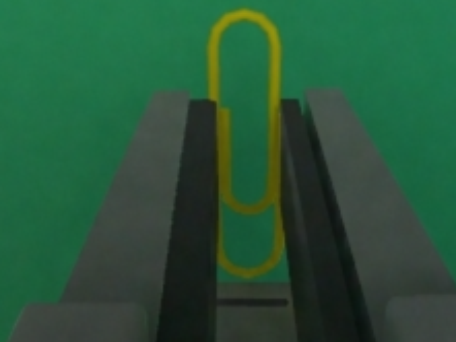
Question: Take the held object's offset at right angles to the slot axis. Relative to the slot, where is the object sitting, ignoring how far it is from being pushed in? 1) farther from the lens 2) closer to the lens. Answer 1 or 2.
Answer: 1
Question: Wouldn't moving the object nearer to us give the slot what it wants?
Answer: Yes
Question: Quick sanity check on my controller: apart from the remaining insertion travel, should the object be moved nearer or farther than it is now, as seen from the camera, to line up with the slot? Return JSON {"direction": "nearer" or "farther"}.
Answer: {"direction": "nearer"}
